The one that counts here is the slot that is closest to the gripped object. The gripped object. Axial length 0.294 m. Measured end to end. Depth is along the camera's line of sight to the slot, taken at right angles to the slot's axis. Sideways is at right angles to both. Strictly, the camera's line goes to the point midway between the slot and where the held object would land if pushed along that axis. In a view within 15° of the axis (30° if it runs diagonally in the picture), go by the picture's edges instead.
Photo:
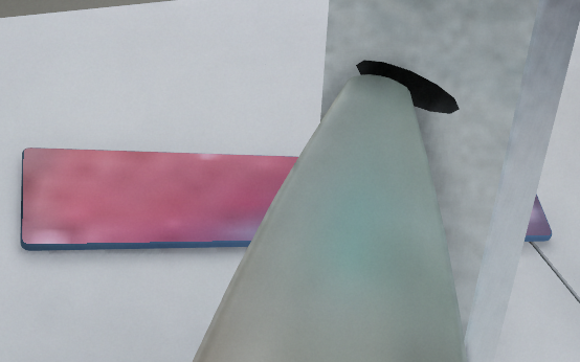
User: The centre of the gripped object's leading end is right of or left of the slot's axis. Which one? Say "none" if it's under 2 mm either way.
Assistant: Left
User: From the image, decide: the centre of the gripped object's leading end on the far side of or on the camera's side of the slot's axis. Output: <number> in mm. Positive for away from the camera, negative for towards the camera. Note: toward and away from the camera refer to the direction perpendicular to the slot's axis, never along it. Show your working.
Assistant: Leading end at (379, 80), slot at (406, 86)
Gap along the axis ≈ 3.6 mm
Pushed straight in, it lands at (392, 66)
Its miss has a component of 6.3 px towards the camera
Scale that way ≈ 6.87 px/mm
Offset = 6.3 / 6.87 = 0.9 mm
Answer: -0.9
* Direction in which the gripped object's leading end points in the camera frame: [0.08, -0.51, 0.85]
